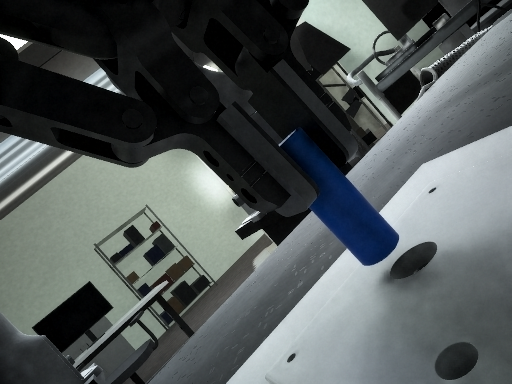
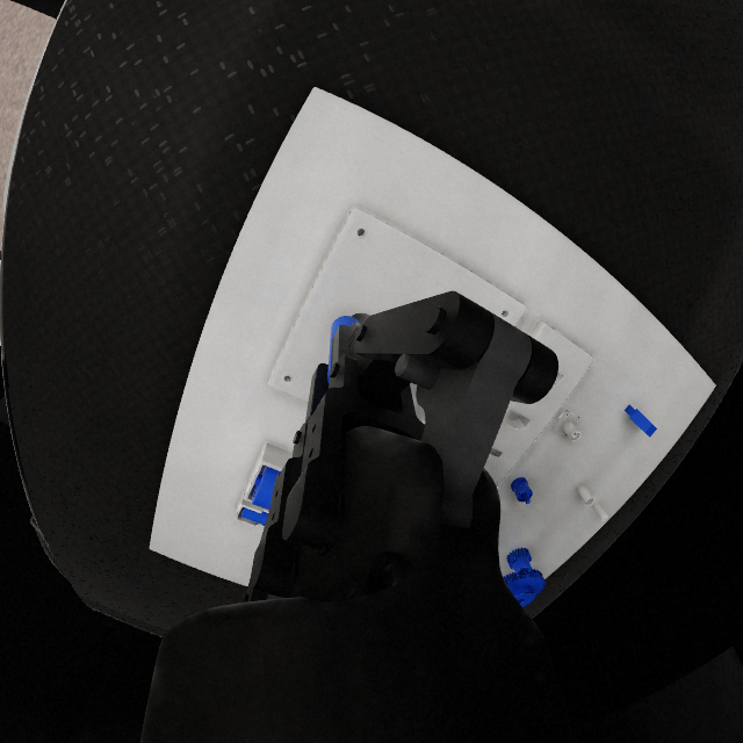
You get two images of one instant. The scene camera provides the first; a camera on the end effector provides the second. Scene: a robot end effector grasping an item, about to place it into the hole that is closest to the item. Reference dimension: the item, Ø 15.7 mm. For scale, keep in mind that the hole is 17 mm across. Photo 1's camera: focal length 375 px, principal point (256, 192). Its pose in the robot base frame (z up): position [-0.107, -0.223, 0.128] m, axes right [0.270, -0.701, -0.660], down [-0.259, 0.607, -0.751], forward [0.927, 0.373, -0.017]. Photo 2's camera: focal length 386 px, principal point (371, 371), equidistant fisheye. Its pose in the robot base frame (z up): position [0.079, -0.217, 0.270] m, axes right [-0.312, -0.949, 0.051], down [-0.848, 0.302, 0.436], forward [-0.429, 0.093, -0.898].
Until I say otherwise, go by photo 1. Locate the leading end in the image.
(380, 249)
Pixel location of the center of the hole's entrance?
(412, 259)
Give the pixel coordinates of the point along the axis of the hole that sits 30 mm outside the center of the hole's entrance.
(351, 189)
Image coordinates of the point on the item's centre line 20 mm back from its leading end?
(340, 207)
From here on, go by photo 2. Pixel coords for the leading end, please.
(346, 329)
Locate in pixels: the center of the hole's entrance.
(361, 328)
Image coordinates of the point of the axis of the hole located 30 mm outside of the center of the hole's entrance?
(362, 350)
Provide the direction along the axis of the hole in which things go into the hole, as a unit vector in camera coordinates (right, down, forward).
[-0.05, -0.44, 0.90]
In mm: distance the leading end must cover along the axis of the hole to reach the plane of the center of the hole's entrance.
6.8 mm
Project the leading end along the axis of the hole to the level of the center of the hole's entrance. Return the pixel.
(346, 325)
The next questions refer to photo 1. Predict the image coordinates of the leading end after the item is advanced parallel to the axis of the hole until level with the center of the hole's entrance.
(393, 264)
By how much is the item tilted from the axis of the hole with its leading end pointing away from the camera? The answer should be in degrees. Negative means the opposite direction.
+4
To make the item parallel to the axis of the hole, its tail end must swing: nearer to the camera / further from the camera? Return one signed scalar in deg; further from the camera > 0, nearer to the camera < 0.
+4
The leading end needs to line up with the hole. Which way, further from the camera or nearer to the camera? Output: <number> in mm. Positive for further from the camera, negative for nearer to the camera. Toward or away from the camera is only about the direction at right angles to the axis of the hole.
-5.8
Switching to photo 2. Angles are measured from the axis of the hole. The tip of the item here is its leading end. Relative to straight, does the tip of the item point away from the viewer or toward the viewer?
toward
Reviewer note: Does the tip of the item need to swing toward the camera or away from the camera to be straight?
The tip needs to swing 4° away from the camera.
